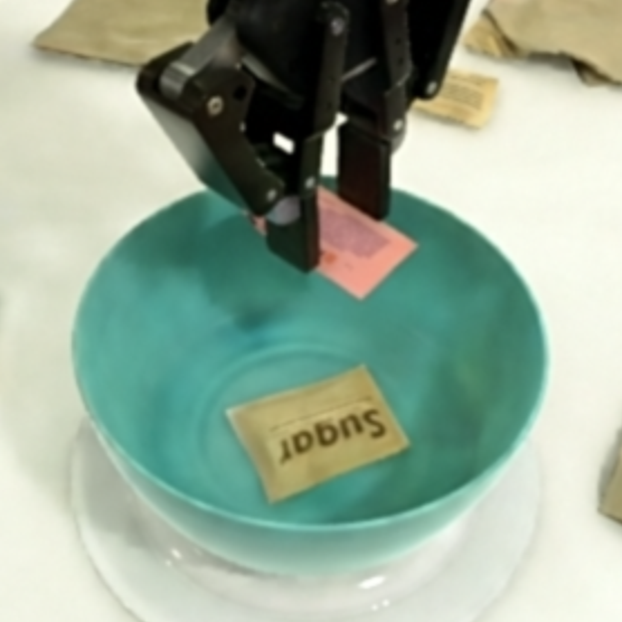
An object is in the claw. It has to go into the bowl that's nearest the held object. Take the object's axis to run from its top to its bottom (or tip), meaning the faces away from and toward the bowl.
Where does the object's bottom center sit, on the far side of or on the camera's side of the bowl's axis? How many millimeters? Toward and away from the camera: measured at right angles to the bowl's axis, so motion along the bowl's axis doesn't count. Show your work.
Bottom at (330, 242), bowl at (312, 325)
Gap along the axis ≈ 9.9 mm
Pushed straight in, it lands at (329, 261)
Its miss has a component of 64.9 px away from the camera
Scale that way ≈ 1.94 px/mm
Offset = 64.9 / 1.94 = 33.5 mm
=> far side, 33.5 mm
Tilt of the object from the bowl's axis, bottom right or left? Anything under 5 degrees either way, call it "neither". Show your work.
Bottom at (330, 242)
10 mm back along its center line: (331, 222)
If it were straight, that would be at (331, 222)
The difference has a component of 0.2 px left
At about 2.71 px/mm, that's 0.2 / 2.71 = 0.1 mm
Its top leans asin(0.1 / 10) = 1° that way, so its bottom points right
=> neither
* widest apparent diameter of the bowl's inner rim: 467 px
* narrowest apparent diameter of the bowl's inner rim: 345 px
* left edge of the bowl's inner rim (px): (80, 314)
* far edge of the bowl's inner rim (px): (320, 174)
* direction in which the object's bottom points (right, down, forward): [-0.03, 0.69, 0.72]
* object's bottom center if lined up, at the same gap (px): (312, 306)
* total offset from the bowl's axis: 33.8 mm
